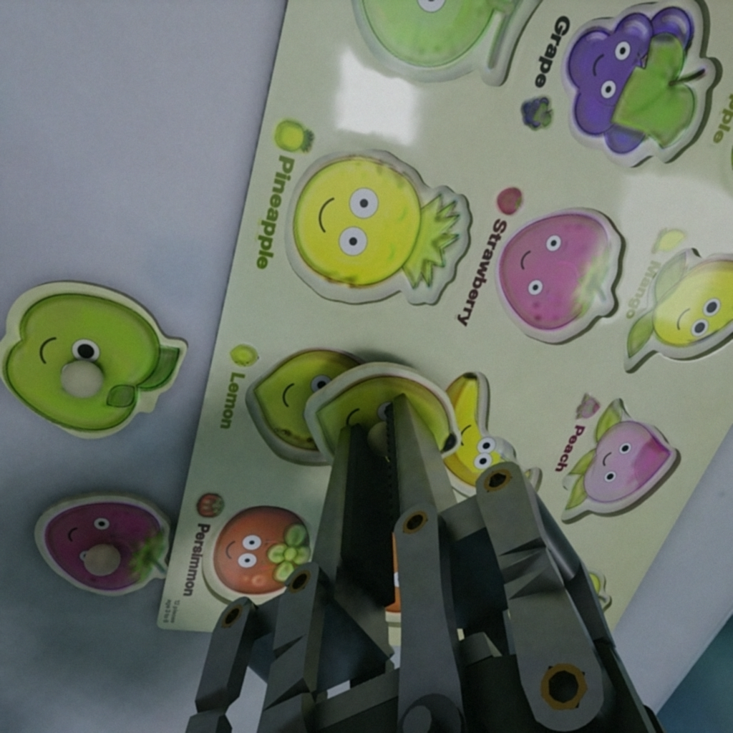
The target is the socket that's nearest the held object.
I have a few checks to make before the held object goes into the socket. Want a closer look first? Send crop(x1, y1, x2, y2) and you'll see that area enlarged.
crop(170, 210, 590, 630)
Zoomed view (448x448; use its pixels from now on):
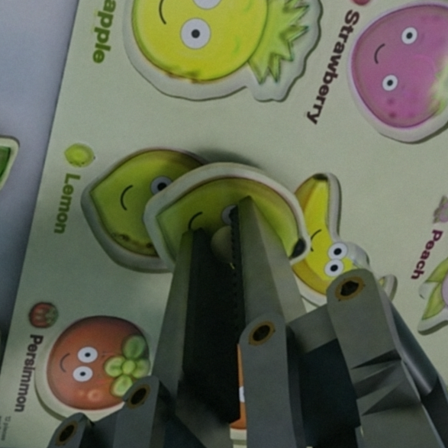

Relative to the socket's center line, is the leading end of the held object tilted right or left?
Right

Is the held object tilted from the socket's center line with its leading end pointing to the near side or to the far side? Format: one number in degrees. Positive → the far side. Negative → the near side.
-3.3

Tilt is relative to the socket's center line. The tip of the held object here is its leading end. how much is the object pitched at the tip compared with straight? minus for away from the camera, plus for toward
+3.3°

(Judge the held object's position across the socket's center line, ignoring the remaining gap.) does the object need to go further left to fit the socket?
yes

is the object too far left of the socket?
no

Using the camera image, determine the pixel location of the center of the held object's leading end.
(228, 227)

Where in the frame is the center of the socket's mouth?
(164, 213)

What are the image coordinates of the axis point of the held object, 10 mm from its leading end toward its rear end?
(230, 245)

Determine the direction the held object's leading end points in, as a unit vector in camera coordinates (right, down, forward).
[-0.04, -0.47, 0.88]

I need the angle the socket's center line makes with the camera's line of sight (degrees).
28.0 degrees

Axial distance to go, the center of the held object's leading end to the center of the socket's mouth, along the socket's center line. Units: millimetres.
16.0 mm

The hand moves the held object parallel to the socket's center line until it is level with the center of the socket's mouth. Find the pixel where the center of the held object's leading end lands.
(220, 206)

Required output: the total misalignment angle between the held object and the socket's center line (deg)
8.5 degrees
